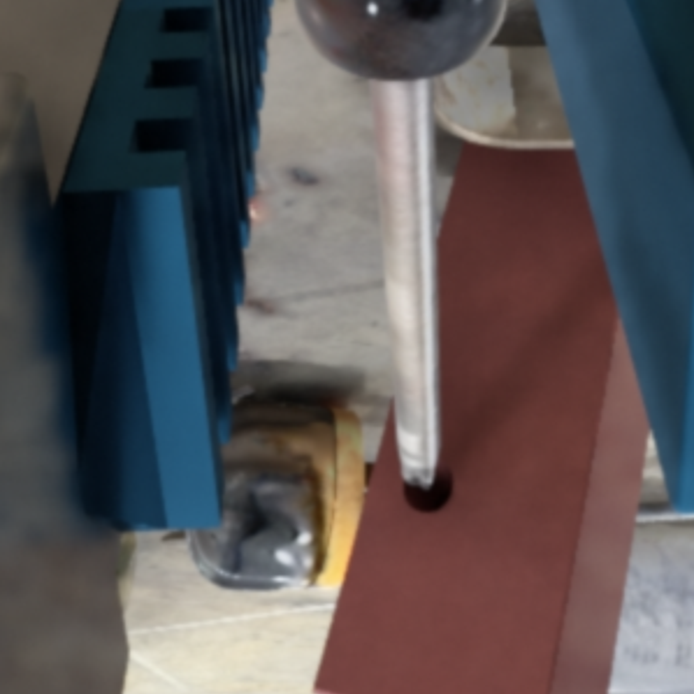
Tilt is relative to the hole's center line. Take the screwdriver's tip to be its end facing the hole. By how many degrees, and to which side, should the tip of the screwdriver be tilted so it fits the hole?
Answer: 17.0° to the right
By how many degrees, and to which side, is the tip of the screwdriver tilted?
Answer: 17.0° to the left
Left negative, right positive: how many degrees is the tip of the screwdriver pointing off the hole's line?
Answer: -17.0°
